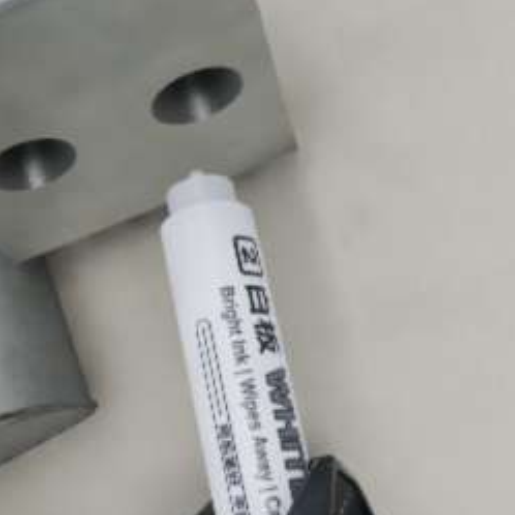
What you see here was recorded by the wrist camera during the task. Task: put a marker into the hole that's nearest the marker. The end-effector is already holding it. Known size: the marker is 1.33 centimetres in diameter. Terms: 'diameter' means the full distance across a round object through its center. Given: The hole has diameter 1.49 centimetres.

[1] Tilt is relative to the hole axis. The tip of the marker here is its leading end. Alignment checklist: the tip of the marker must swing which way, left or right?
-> left

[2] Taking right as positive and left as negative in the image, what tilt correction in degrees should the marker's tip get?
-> -8°
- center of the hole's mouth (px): (197, 96)
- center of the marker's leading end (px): (195, 171)
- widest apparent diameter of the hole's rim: 97 px
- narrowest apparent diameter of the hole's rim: 48 px
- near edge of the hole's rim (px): (188, 73)
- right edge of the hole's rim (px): (242, 78)
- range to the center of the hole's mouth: 15.5 cm
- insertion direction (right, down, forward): [-0.32, -0.80, 0.52]
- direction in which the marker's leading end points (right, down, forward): [-0.18, -0.84, 0.52]
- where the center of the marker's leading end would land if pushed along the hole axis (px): (170, 107)
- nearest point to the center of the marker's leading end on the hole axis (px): (223, 159)
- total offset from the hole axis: 4.4 mm
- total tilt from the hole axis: 8°
